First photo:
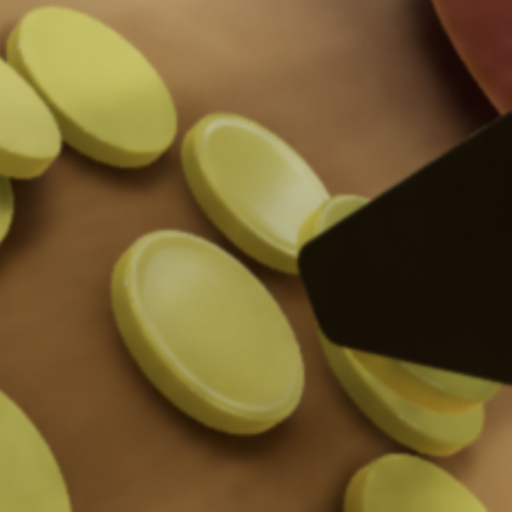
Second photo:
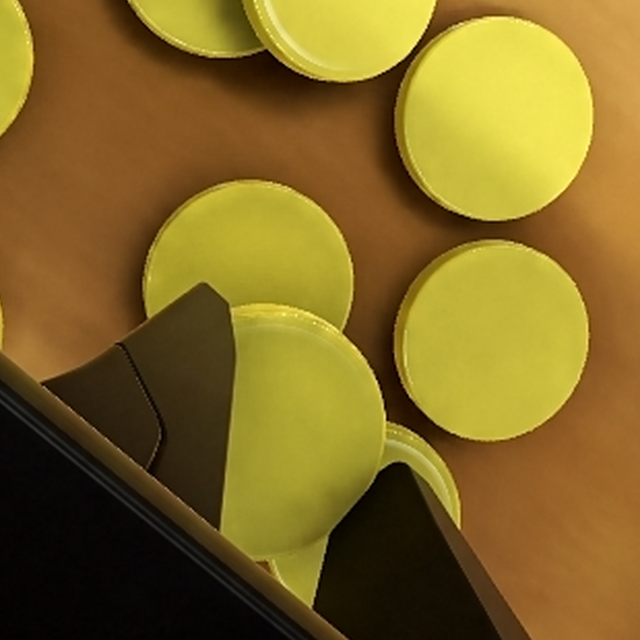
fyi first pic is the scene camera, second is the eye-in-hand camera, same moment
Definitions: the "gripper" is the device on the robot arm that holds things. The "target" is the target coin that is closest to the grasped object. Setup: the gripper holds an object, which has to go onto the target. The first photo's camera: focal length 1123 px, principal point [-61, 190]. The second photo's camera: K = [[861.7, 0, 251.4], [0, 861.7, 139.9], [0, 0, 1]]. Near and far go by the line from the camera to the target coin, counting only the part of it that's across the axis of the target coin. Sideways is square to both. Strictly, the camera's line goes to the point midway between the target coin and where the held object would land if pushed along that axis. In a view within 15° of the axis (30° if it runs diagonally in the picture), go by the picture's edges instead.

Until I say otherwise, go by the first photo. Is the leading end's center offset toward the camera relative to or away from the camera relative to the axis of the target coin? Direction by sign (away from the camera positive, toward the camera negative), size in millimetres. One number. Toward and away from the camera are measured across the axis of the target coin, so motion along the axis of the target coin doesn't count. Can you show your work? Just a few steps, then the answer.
The first photo: leading end at [388, 308], target coin at [218, 320]
The second photo: leading end at [257, 425], target coin at [252, 289]
Let g be the gap along the axis, d the offset away from the first photo's camera, and s the offset downward in the first photo
s ≈ 10.9 mm
In the first photo it looks 16.2 mm out along the axis: 0.83 g + 0.56 d - 0.02 s = 16.2
In the second photo it looks 12.7 mm out along the axis: 0.29 g + 0.9 d + 0.32 s = 12.7
Solving: g = 16.5 mm, d = 4.9 mm
So: 4.9
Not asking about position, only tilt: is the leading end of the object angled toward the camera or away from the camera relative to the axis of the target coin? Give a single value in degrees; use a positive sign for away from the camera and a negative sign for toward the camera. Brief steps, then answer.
Leading end at [388, 308]
10 mm back along its center line: [455, 260]
If it were straight, that would be at [455, 261]
The difference has a component of 0.1 px toward the camera
At about 3.72 px/mm, that's 0.1 / 3.72 = 0.0 mm
Its back end leans asin(0.0 / 10) = 0° that way
So: 0
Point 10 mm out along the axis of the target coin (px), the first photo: [272, 277]
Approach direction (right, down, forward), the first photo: [-0.50, 0.59, 0.63]
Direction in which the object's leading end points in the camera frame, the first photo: [-0.49, 0.60, 0.63]
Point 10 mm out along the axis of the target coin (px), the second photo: [266, 308]
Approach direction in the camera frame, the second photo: [-0.17, -0.07, 0.98]
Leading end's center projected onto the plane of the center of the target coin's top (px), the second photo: [235, 376]
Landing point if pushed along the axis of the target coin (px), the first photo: [291, 376]
